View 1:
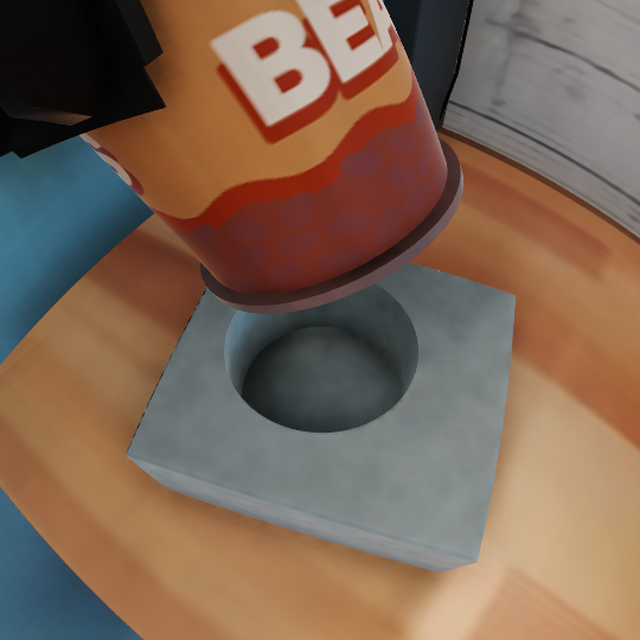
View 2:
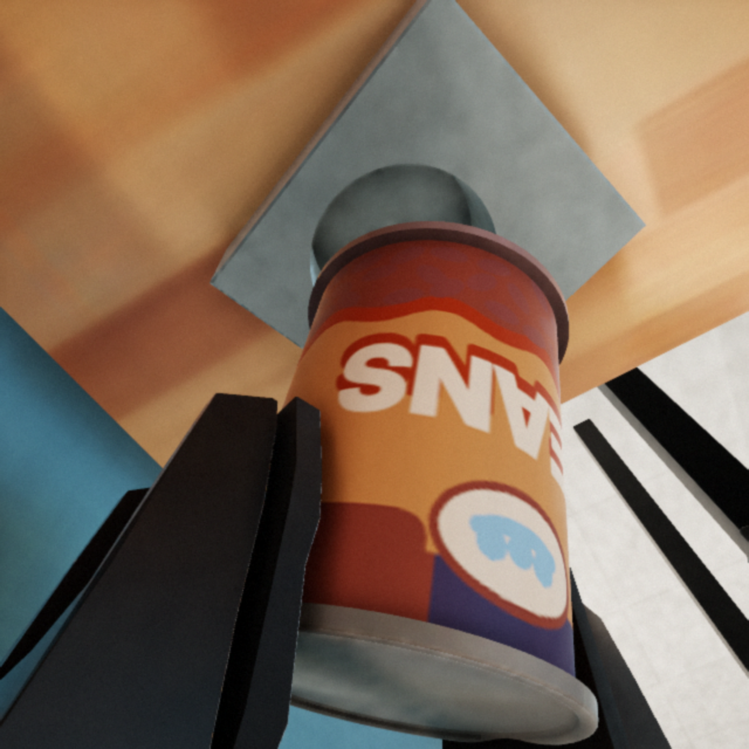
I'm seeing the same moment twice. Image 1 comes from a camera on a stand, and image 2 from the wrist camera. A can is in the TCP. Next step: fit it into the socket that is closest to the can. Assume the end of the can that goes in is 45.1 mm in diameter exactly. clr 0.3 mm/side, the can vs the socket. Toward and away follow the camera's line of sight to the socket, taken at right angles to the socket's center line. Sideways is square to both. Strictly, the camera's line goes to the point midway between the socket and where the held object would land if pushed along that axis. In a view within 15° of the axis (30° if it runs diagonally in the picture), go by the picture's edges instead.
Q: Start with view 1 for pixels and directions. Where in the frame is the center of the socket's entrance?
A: [321, 341]

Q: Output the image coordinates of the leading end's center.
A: [323, 206]

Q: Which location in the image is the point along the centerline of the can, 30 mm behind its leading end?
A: [222, 50]

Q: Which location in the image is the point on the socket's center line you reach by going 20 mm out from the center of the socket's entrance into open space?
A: [321, 286]

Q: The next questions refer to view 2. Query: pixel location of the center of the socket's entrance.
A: [404, 263]

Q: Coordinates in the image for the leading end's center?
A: [434, 331]

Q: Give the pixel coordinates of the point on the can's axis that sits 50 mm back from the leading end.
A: [390, 623]

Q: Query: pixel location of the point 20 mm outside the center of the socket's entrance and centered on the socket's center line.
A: [418, 293]

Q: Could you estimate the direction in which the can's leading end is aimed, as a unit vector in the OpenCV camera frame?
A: [0.18, -0.75, 0.64]

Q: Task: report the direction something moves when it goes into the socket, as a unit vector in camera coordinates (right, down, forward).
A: [-0.09, -0.48, 0.87]

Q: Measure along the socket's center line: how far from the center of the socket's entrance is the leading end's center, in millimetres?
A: 40 mm

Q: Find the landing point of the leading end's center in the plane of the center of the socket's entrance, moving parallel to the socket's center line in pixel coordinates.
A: [403, 262]

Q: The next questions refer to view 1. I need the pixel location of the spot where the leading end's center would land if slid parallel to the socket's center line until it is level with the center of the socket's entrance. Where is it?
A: [322, 340]

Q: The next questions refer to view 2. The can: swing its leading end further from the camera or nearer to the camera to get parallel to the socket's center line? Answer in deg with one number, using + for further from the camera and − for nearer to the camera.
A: 13

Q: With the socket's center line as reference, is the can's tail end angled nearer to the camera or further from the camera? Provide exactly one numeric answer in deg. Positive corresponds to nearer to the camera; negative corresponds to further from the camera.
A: -13

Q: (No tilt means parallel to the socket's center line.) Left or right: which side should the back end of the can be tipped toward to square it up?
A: Right

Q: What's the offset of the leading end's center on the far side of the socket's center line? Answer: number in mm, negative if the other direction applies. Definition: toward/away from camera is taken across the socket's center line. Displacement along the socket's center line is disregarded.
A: 0

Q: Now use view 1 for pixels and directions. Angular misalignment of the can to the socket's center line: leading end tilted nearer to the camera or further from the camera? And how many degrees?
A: nearer, 5°

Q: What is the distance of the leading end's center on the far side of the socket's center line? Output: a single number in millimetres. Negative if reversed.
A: 0
